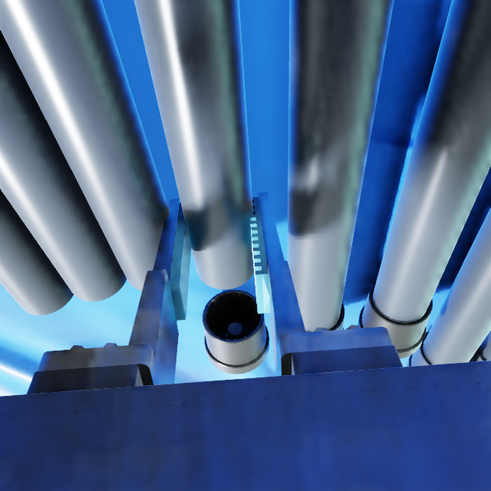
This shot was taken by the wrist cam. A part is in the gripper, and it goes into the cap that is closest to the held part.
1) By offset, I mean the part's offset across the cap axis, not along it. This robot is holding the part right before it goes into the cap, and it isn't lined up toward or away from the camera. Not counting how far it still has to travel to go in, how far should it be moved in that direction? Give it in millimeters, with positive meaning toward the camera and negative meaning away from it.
+2 mm
